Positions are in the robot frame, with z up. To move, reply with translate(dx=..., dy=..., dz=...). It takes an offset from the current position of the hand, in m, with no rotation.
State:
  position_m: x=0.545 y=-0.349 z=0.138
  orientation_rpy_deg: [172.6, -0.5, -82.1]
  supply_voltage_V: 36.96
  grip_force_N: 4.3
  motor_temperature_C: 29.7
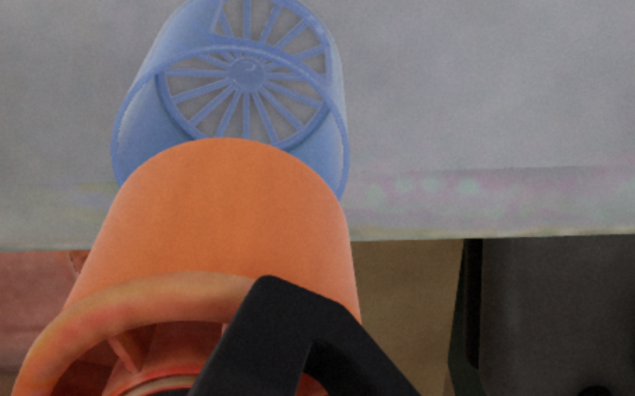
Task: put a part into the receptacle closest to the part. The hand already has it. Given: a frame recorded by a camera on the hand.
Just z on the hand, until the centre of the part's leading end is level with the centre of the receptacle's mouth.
translate(dx=0.000, dy=0.000, dz=-0.032)
